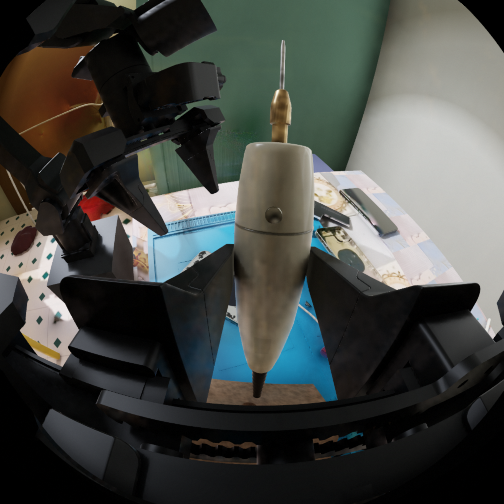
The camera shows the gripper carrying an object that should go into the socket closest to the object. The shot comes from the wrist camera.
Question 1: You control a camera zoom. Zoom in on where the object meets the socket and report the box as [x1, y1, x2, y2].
[210, 340, 310, 440]
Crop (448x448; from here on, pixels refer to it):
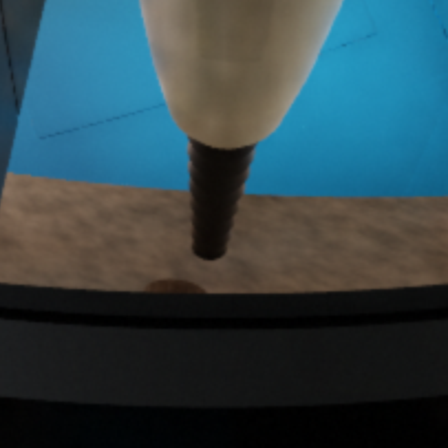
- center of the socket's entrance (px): [175, 296]
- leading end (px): [209, 245]
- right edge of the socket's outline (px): [209, 300]
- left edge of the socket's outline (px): [142, 291]
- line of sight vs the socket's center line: 56.3°
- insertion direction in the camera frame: [-0.12, 0.99, -0.10]
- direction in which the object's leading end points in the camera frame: [-0.05, 0.93, 0.37]
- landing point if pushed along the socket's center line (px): [204, 277]
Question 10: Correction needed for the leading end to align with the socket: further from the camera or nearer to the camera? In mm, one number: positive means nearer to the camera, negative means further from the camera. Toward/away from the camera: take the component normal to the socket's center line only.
7.5
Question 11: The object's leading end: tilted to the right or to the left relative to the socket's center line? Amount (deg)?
1.2° right
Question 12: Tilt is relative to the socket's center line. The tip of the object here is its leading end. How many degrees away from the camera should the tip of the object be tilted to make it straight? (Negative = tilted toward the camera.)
-27.3°
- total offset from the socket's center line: 8.7 mm
